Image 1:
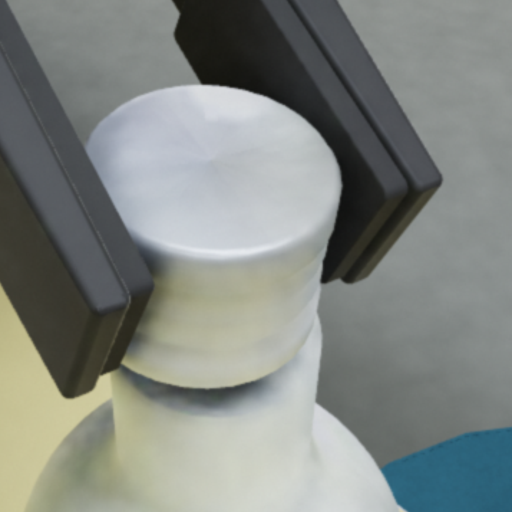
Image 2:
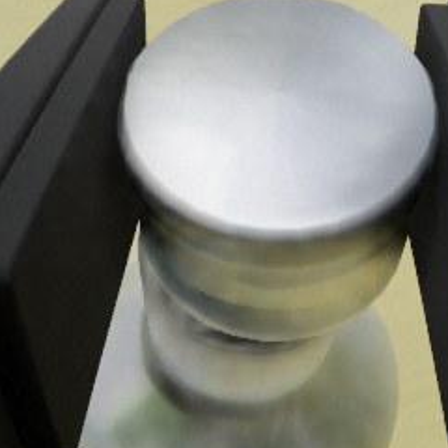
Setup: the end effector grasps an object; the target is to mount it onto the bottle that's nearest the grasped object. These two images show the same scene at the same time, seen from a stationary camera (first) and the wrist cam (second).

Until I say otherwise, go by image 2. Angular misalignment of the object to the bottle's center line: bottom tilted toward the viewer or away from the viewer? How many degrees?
1 deg toward

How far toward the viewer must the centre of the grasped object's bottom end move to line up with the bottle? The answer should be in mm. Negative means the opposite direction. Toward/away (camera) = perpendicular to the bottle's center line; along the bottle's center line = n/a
-0.5

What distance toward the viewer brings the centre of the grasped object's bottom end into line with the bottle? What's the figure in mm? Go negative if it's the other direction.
-0.5

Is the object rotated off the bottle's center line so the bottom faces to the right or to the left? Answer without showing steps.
Right
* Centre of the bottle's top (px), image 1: [213, 330]
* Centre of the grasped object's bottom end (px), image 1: [196, 298]
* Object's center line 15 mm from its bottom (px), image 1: [205, 209]
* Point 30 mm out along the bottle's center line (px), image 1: [215, 152]
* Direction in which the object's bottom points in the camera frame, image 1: [-0.03, 0.74, 0.67]
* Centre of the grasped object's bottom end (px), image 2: [273, 225]
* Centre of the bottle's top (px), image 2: [251, 245]
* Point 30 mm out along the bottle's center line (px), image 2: [275, 81]
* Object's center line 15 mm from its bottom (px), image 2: [277, 143]
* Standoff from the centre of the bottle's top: 6.6 mm
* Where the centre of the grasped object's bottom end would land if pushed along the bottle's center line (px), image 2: [268, 252]
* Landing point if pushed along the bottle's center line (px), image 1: [196, 333]

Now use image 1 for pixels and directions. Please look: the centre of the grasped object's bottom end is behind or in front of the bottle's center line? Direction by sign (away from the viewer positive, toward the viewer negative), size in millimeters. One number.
-0.4
